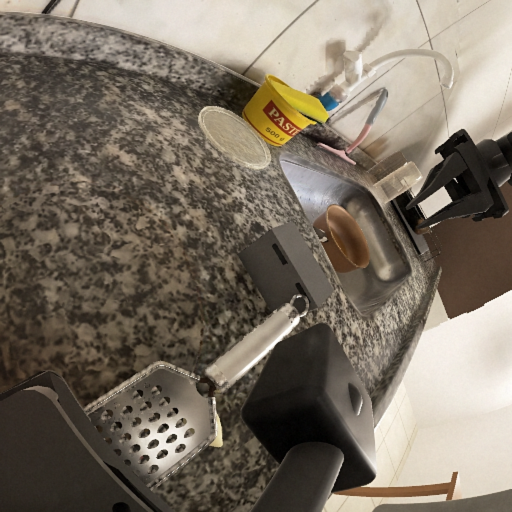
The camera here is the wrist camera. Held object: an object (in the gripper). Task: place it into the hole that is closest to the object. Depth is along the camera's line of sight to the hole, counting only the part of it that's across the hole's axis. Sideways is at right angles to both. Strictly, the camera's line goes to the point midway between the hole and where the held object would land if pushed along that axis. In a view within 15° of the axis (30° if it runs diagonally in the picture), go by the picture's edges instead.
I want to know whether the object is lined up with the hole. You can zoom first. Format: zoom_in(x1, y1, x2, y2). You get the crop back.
zoom_in(250, 240, 350, 340)
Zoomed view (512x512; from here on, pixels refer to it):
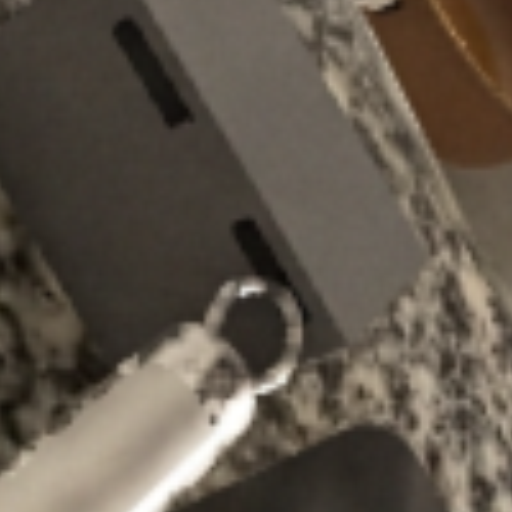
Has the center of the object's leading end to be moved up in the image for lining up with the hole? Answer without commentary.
yes
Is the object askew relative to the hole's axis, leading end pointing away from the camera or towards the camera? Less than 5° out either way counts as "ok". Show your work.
Leading end at (292, 298)
50 mm back along its center line: (116, 460)
If it were straight, that would be at (140, 437)
The difference has a component of 35.8 px away from the camera
At about 4.87 px/mm, that's 35.8 / 4.87 = 7.4 mm
Its rear end leans asin(7.4 / 50) = 9° that way, so its leading end points towards the camera
=> towards
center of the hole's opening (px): (270, 273)
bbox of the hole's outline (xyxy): [231, 217, 309, 328]
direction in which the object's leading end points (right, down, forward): [0.64, -0.37, 0.67]
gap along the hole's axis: 0.2 mm
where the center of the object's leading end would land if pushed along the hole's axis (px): (292, 298)
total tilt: 8°
